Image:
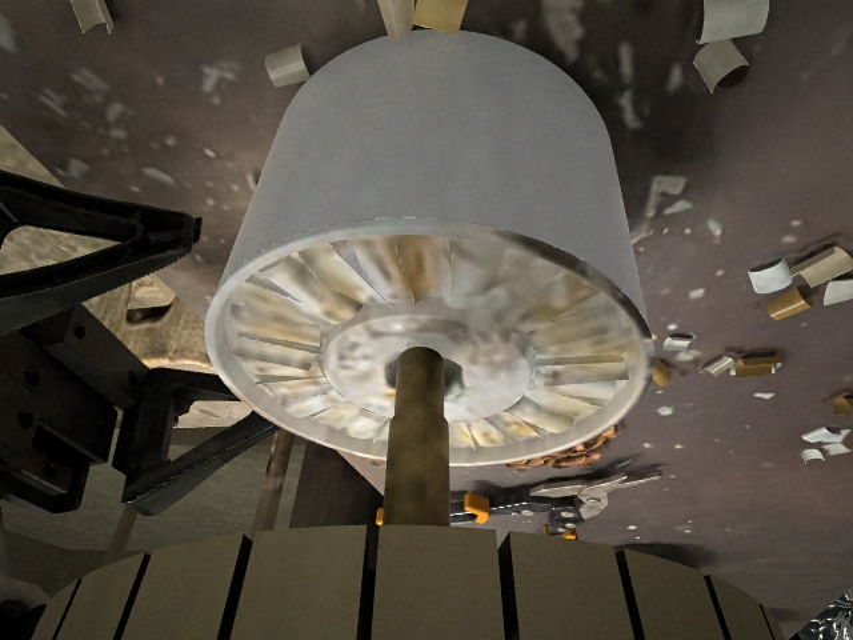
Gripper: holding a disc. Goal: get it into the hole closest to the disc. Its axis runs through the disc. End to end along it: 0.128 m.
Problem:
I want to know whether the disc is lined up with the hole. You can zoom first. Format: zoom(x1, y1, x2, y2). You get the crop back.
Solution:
zoom(290, 210, 610, 530)
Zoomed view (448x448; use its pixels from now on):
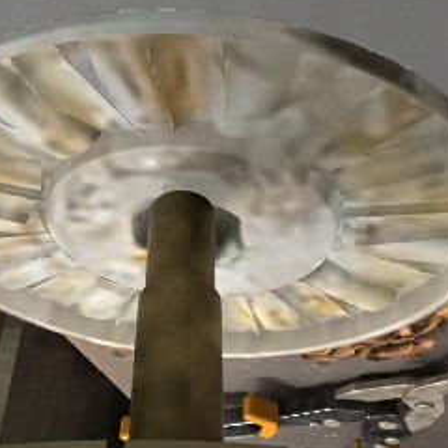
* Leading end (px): [182, 211]
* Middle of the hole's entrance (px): [190, 233]
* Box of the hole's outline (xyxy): [133, 202, 247, 261]
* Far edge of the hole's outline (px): [187, 261]
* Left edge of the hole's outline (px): [133, 228]
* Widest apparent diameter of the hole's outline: 114 px
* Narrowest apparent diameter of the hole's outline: 58 px
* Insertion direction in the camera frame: [0.07, -0.80, 0.59]
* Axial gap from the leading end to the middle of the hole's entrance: 0.0032 m
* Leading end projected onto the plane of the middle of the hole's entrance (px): [183, 198]
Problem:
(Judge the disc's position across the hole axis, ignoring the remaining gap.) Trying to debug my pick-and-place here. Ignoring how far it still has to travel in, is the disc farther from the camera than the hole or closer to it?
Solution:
Closer
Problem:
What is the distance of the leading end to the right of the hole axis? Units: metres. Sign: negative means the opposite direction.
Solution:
-0.0021
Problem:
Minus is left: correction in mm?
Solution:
2.1 mm
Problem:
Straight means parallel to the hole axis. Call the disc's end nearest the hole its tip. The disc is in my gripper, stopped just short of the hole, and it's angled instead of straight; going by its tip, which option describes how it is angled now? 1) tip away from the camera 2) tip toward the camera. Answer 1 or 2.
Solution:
1
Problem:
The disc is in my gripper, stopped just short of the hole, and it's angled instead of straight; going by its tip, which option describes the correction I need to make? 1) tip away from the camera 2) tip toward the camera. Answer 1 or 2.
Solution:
2
